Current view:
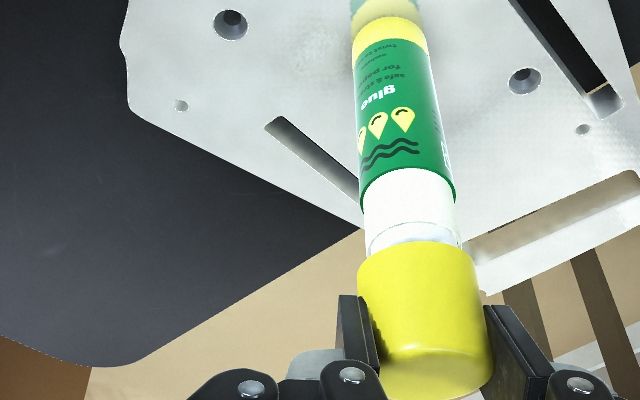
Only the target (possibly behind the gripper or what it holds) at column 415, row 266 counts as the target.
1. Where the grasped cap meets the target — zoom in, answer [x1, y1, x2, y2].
[330, 120, 610, 400]
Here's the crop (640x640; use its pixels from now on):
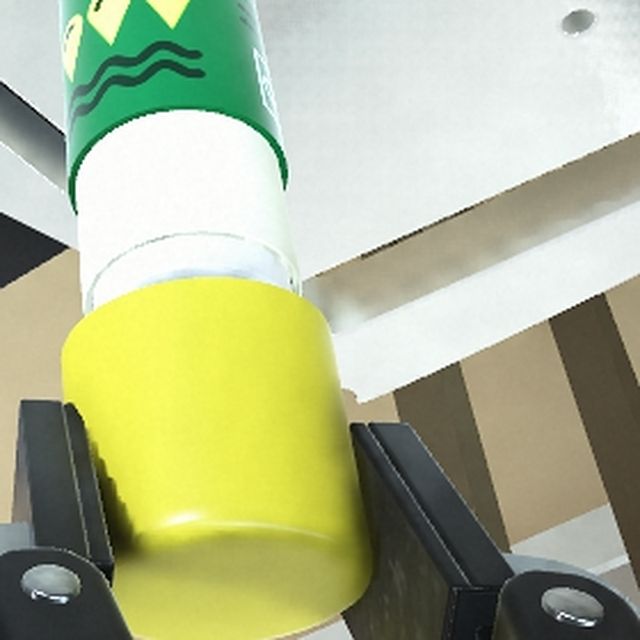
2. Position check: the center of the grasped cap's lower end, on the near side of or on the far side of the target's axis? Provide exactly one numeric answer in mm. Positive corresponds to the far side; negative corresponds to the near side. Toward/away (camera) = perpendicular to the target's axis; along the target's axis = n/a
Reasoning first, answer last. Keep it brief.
Leading end at (195, 352), target at (195, 334)
Gap along the axis ≈ 6.9 mm
Pushed straight on, it lands at (189, 306)
Its miss has a component of 28.3 px to the near side
Scale that way ≈ 5.17 px/mm
Offset = 28.3 / 5.17 = 5.5 mm
=> -5.5
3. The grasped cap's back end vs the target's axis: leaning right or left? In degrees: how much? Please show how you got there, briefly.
Leading end at (195, 352)
20 mm back along its center line: (215, 510)
If it were straight, that would be at (213, 502)
The difference has a component of 0.9 px right
At about 9.42 px/mm, that's 0.9 / 9.42 = 0.1 mm
Its back end leans asin(0.1 / 20) = 0° that way
=> 0°
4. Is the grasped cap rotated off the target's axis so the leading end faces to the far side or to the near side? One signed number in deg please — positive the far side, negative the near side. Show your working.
Leading end at (195, 352)
20 mm back along its center line: (215, 510)
If it were straight, that would be at (213, 502)
The difference has a component of 9.2 px to the far side
At about 4.99 px/mm, that's 9.2 / 4.99 = 1.8 mm
Its back end leans asin(1.8 / 20) = 5° that way, so its leading end points to the near side
=> -5
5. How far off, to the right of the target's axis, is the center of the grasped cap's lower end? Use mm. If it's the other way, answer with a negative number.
-0.3
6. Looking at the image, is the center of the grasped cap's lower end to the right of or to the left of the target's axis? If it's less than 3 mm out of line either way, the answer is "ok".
ok
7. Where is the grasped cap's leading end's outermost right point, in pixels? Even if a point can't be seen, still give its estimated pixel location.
(331, 338)
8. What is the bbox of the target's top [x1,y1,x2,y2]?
[95, 269, 297, 394]
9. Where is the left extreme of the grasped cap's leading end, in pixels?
(62, 366)
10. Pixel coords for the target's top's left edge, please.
(95, 344)
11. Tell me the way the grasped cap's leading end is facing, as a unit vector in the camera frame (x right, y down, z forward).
[-0.01, -0.78, 0.63]
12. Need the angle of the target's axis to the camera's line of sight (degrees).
52
